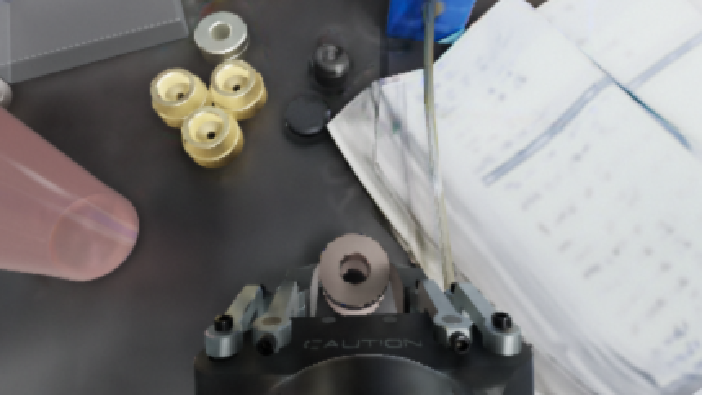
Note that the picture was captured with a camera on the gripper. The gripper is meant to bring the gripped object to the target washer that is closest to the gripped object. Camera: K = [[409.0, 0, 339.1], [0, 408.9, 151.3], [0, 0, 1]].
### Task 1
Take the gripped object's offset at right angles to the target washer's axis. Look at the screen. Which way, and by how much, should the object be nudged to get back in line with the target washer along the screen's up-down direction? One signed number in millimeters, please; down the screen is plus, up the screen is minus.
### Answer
+3.1 mm

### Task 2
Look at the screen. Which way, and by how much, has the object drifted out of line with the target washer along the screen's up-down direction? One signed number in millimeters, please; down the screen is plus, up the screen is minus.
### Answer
-3.1 mm
